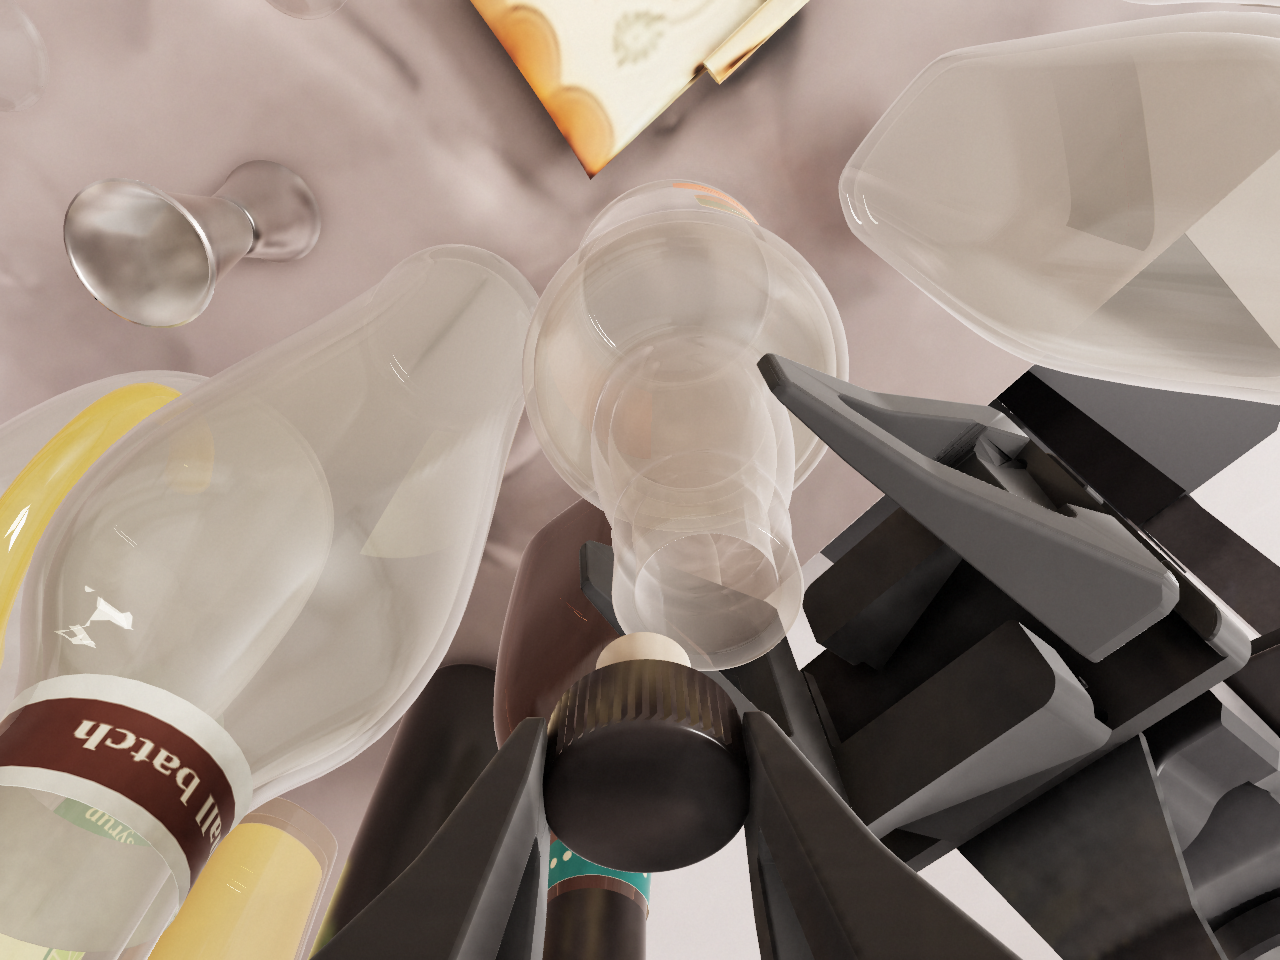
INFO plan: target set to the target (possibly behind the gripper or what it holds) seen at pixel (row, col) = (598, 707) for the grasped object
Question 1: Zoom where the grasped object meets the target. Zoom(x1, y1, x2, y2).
zoom(490, 430, 950, 890)
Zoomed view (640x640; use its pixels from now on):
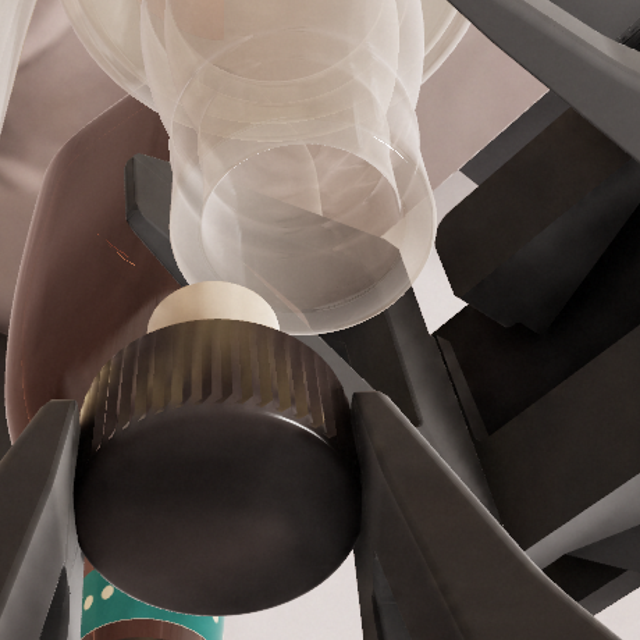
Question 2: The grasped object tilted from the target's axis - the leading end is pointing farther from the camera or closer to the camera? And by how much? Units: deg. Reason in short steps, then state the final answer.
Leading end at (213, 329)
20 mm back along its center line: (216, 460)
If it were straight, that would be at (211, 465)
The difference has a component of 4.4 px closer to the camera
At about 7.19 px/mm, that's 4.4 / 7.19 = 0.6 mm
Its tail end leans asin(0.6 / 20) = 2° that way, so its leading end points farther from the camera
Answer: Farther, 2°
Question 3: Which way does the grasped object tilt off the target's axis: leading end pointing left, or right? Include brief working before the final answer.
Leading end at (213, 329)
20 mm back along its center line: (216, 460)
If it were straight, that would be at (211, 465)
The difference has a component of 5.6 px right
At about 10.0 px/mm, that's 5.6 / 10.0 = 0.6 mm
Its tail end leans asin(0.6 / 20) = 2° that way, so its leading end points left
Answer: Left
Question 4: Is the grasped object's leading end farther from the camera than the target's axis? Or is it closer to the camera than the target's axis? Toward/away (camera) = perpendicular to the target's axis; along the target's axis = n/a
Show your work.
Leading end at (213, 329), target at (303, 234)
Gap along the axis ≈ 1.0 mm
Pushed straight in, it lands at (213, 323)
Its miss has a component of 86.2 px farther from the camera
Scale that way ≈ 6.94 px/mm
Offset = 86.2 / 6.94 = 12.4 mm
Answer: Farther
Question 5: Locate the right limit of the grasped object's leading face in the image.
(278, 326)
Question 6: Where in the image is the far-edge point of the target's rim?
(304, 314)
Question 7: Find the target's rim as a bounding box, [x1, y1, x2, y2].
[201, 147, 405, 313]
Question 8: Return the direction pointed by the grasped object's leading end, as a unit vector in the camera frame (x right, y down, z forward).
[-0.01, -0.43, 0.90]
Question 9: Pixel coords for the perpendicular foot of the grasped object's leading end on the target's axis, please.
(303, 239)
